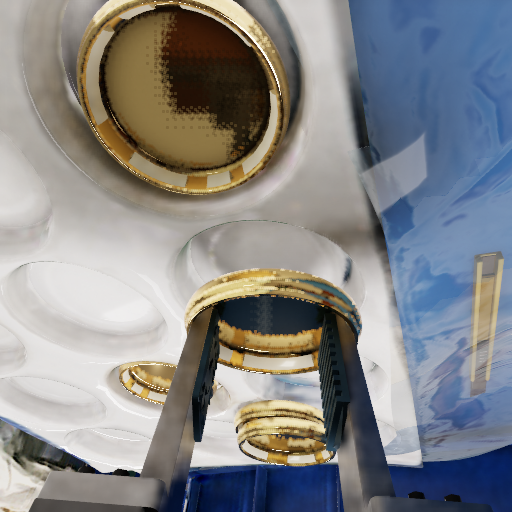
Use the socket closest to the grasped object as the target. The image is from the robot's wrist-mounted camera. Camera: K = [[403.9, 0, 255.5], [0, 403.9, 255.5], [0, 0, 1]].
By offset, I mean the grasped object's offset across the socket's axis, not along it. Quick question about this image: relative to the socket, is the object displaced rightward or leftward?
It's displaced rightward.

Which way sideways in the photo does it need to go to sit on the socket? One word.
left

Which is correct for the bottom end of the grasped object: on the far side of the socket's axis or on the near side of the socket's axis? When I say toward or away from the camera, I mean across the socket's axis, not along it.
near side

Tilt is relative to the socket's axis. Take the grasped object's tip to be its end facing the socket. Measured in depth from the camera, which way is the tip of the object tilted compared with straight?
Toward the camera

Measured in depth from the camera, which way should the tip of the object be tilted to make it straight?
Away from the camera

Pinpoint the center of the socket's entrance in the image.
(265, 293)

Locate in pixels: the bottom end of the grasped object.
(272, 315)

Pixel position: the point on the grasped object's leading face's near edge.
(277, 265)

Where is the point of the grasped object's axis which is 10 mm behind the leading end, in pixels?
(271, 339)

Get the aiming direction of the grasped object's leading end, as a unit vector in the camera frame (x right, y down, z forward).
[0.06, -0.78, 0.62]

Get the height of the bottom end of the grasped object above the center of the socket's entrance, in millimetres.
18 mm

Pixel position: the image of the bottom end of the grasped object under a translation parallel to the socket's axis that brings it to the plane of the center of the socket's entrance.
(275, 280)

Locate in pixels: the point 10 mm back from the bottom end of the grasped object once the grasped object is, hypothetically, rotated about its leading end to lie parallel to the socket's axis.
(270, 337)
